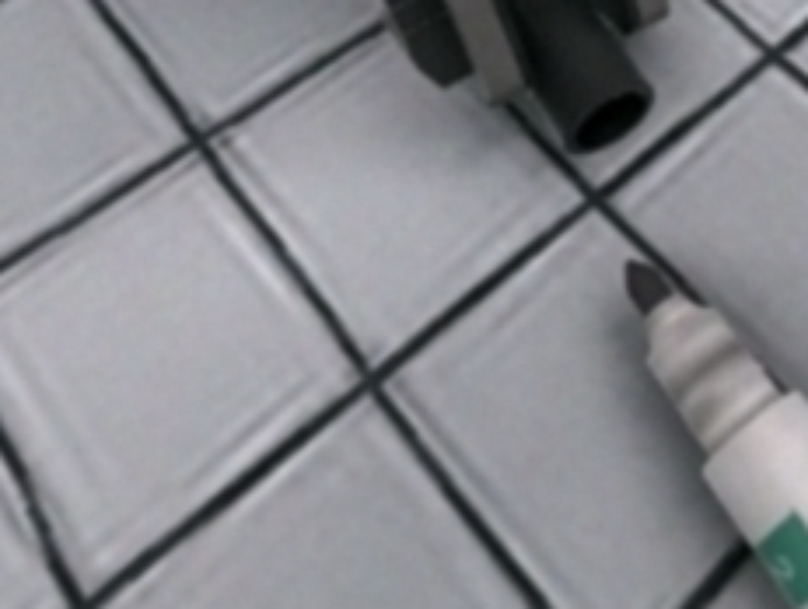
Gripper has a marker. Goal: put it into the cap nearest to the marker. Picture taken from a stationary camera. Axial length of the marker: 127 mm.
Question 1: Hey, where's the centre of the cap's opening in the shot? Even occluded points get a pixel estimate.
(611, 120)

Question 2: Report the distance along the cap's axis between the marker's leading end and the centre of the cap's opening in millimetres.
19.9 mm

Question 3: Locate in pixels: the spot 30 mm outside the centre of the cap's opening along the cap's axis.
(727, 289)

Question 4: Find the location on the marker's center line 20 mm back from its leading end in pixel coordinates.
(720, 388)

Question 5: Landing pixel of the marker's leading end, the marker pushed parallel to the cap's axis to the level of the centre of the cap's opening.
(555, 148)

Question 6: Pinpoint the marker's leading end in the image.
(627, 261)

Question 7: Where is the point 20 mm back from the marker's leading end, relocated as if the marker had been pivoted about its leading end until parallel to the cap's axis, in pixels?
(712, 393)

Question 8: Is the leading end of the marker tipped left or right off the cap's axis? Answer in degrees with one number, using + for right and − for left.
-3

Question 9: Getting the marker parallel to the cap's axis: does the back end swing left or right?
left
